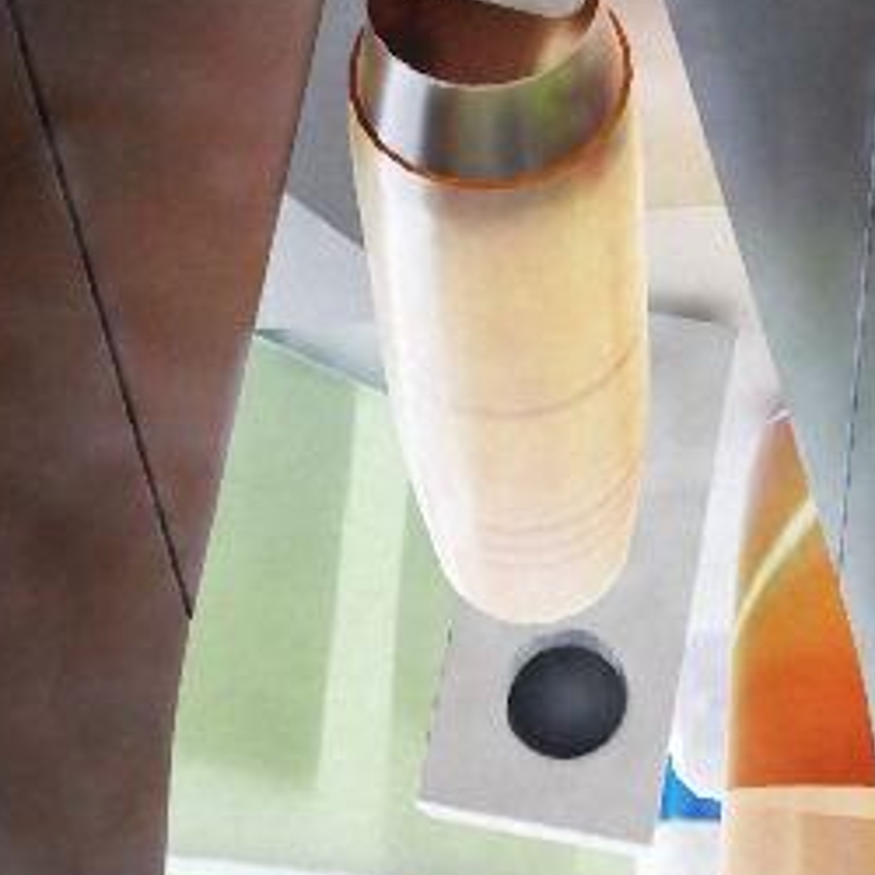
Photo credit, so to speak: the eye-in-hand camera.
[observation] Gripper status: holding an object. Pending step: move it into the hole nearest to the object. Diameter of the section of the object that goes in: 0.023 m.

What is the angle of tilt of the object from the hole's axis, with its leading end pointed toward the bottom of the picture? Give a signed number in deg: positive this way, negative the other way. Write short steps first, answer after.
Leading end at (533, 529)
50 mm back along its center line: (512, 304)
If it were straight, that would be at (511, 403)
The difference has a component of 101.6 px toward the top of the picture
At about 11.5 px/mm, that's 101.6 / 11.5 = 8.8 mm
Its tail end leans asin(8.8 / 50) = 10° that way, so its leading end points toward the bottom of the picture
Answer: 10
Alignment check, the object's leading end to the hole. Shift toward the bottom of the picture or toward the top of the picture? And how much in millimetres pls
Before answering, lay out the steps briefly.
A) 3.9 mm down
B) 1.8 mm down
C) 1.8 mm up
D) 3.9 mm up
Leading end at (533, 529), hole at (564, 692)
Gap along the axis ≈ 167.0 mm
Pushed straight in, it lands at (566, 714)
Its miss has a component of 21.6 px toward the bottom of the picture
Scale that way ≈ 5.51 px/mm
Offset = 21.6 / 5.51 = 3.9 mm
Answer: D
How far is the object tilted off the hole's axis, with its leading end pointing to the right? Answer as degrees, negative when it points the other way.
0
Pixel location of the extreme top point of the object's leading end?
(536, 438)
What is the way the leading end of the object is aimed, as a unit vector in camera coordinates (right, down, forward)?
[0.00, 0.55, 0.83]
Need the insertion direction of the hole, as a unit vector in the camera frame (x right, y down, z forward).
[-0.01, 0.39, 0.92]
